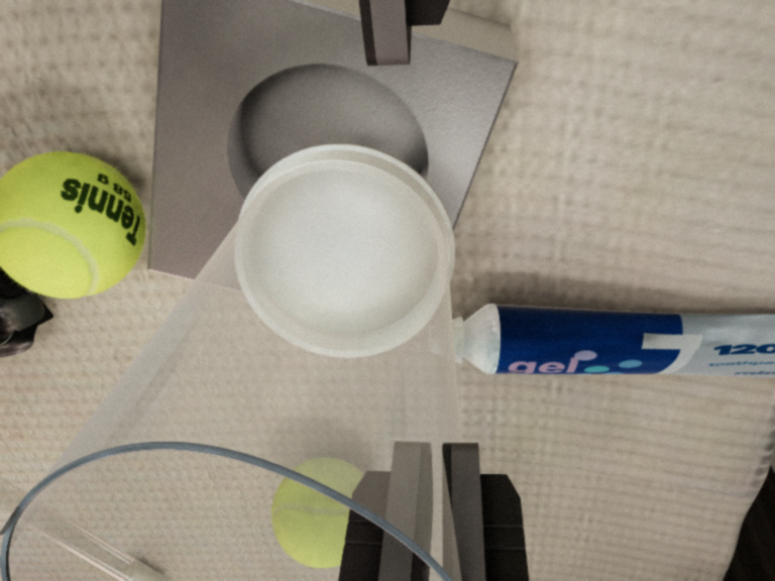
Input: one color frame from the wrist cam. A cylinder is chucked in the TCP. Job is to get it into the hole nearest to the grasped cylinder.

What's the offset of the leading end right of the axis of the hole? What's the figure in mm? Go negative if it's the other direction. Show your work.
Leading end at (345, 250), hole at (327, 163)
Gap along the axis ≈ 42.5 mm
Pushed straight in, it lands at (357, 190)
Its miss has a component of 35.4 px right
Scale that way ≈ 2.53 px/mm
Offset = 35.4 / 2.53 = 14.0 mm
So: +14.0
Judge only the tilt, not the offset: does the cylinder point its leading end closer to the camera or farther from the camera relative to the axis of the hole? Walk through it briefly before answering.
If it were straight, the cylinder would be seen about 35° from end-on
It's seen about 24° from end-on
Its back end leans 35 - 24 = 11° closer to the camera, so its leading end points farther from the camera
So: farther
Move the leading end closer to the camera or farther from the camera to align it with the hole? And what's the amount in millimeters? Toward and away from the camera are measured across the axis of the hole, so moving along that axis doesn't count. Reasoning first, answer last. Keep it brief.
Leading end at (345, 250), hole at (327, 163)
Gap along the axis ≈ 42.5 mm
Pushed straight in, it lands at (357, 190)
Its miss has a component of 18.6 px farther from the camera
Scale that way ≈ 2.21 px/mm
Offset = 18.6 / 2.21 = 8.4 mm
So: 8.4 mm closer
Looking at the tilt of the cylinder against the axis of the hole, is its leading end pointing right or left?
right
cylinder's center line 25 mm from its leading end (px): (334, 280)
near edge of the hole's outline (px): (348, 67)
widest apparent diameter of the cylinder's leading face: 218 px
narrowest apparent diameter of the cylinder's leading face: 198 px
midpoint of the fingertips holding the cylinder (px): (436, 501)
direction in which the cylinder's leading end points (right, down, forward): [0.08, -0.44, 0.89]
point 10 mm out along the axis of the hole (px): (324, 175)
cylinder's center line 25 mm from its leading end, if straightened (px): (336, 293)
